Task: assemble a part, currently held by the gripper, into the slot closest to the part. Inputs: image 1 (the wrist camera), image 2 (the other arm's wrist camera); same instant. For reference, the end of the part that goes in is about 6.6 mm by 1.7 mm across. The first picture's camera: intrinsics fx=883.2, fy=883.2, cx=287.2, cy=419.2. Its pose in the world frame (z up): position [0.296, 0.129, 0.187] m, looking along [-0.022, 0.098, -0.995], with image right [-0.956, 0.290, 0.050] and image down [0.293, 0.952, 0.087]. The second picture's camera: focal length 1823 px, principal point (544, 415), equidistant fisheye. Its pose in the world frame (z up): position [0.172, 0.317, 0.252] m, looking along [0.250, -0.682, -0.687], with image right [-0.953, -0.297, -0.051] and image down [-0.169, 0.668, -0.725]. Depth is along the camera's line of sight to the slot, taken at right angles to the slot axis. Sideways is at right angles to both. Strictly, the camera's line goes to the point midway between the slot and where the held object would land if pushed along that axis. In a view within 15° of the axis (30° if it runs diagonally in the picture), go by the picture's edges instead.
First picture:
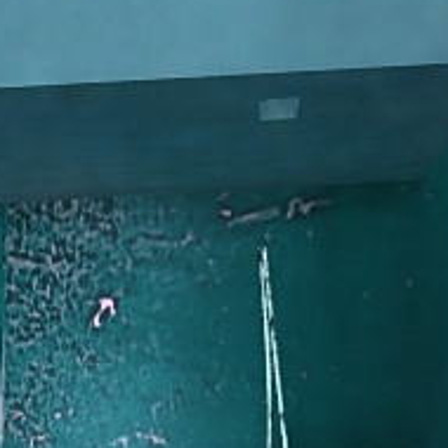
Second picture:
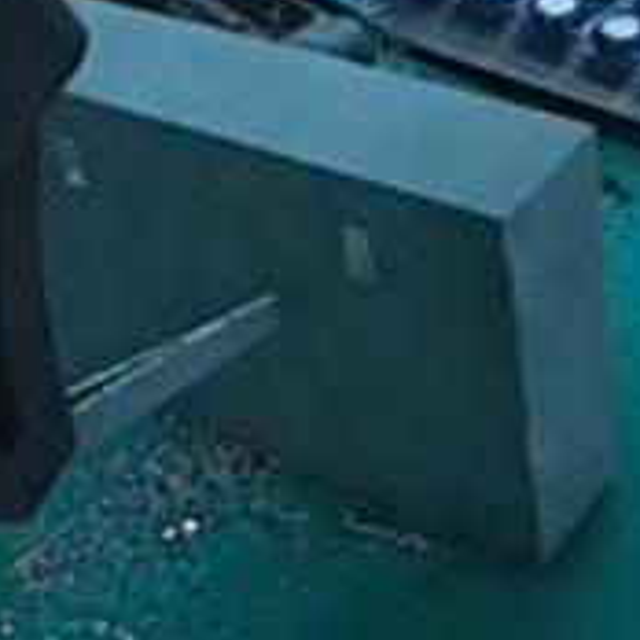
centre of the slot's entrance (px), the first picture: (279, 109)
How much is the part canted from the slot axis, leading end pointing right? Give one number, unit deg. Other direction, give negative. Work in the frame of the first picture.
0.1
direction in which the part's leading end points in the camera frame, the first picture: [-0.06, -0.98, 0.17]
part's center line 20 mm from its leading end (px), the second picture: (193, 357)
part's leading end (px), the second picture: (273, 311)
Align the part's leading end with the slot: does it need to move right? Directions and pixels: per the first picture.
yes
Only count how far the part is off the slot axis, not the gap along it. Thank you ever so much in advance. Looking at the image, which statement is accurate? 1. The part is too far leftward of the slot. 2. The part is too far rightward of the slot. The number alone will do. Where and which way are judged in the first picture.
1
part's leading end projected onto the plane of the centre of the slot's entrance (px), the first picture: (253, 110)
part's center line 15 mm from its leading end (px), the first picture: (268, 359)
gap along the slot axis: 19.1 mm
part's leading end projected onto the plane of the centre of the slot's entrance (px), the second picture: (340, 246)
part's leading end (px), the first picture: (262, 252)
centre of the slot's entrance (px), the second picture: (357, 252)
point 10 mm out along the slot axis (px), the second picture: (322, 286)
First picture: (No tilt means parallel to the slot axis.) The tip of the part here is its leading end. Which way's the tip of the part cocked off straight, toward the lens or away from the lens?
Away
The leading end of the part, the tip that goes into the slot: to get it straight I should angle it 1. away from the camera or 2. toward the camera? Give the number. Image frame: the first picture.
2
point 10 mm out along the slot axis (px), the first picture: (283, 184)
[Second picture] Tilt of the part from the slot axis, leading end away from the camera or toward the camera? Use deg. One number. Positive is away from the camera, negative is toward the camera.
11.1
